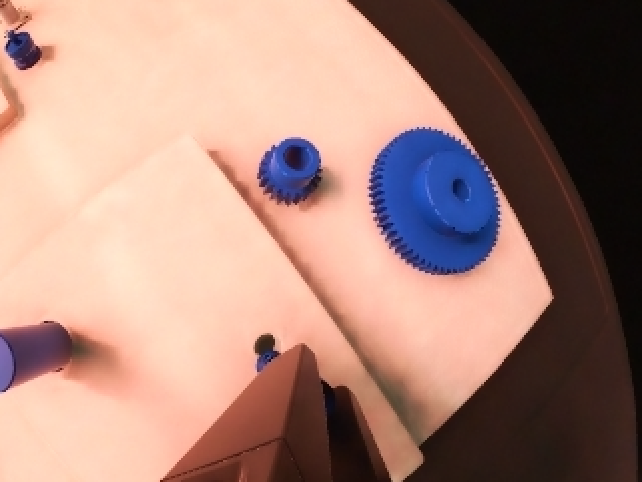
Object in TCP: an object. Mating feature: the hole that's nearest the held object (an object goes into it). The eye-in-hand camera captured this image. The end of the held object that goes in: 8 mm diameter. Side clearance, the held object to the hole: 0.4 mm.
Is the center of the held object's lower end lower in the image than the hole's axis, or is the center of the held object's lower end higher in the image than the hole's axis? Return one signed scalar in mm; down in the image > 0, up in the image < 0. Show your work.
Leading end at (269, 363), hole at (268, 348)
Gap along the axis ≈ 14.5 mm
Pushed straight in, it lands at (263, 355)
Its miss has a component of 7.7 px down in the image
Scale that way ≈ 3.11 px/mm
Offset = 7.7 / 3.11 = 2.5 mm
Answer: 2.5
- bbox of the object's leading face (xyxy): [255, 349, 282, 376]
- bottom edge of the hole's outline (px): (268, 362)
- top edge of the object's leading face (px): (270, 349)
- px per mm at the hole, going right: 3.1
